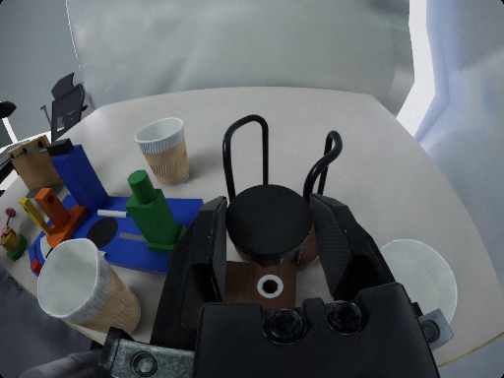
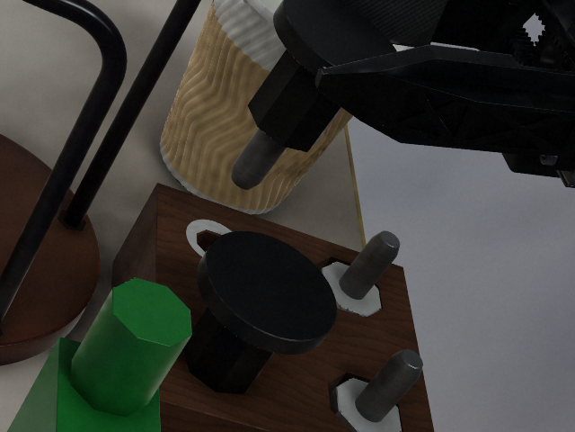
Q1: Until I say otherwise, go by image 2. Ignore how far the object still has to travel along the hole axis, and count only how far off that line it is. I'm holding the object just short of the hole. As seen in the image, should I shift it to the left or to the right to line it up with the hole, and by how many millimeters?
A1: To the right, 2.9 mm
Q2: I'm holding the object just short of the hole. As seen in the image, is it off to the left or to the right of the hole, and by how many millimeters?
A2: To the left, 2.9 mm
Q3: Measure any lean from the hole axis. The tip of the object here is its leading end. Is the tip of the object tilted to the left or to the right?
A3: The tip is tilted to the left.
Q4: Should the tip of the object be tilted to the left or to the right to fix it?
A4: The tip should be tilted to the right.
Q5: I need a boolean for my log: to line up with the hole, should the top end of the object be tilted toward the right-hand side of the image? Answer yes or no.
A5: no
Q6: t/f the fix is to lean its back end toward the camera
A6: true
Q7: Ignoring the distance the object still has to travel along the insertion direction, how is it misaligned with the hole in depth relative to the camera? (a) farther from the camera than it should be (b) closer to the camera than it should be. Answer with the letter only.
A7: b
